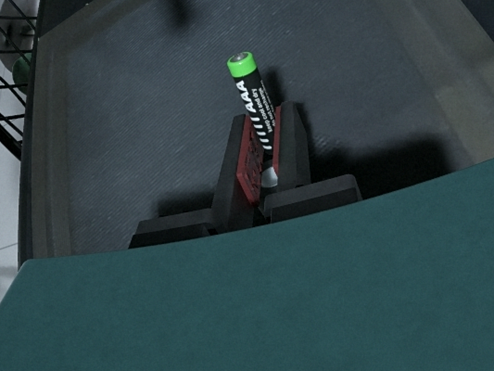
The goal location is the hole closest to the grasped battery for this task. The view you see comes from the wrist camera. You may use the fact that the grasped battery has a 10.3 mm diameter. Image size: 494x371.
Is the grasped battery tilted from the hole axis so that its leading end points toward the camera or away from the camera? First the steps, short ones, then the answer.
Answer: If it were straight, the grasped battery would be seen about 56° from end-on
It's seen about 59° from end-on
Its tail end leans 59 - 56 = 3° away from the camera, so its leading end points toward the camera
Answer: toward

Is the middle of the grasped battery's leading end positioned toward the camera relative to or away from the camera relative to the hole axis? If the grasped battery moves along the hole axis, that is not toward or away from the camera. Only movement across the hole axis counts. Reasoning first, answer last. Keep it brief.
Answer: Leading end at (276, 148), hole at (272, 176)
Gap along the axis ≈ 14.3 mm
Pushed straight in, it lands at (290, 172)
Its miss has a component of 4.7 px toward the camera
Scale that way ≈ 1.36 px/mm
Offset = 4.7 / 1.36 = 3.5 mm
Answer: toward

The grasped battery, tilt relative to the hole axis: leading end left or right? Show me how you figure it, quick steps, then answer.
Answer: Leading end at (276, 148)
30 mm back along its center line: (251, 87)
If it were straight, that would be at (246, 91)
The difference has a component of 6.6 px right
At about 2.56 px/mm, that's 6.6 / 2.56 = 2.6 mm
Its tail end leans asin(2.6 / 30) = 5° that way, so its leading end points left
Answer: left

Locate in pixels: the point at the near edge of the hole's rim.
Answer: (276, 183)

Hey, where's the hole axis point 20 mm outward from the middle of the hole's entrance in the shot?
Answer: (253, 142)

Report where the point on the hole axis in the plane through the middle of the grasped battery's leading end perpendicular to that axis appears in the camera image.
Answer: (258, 152)
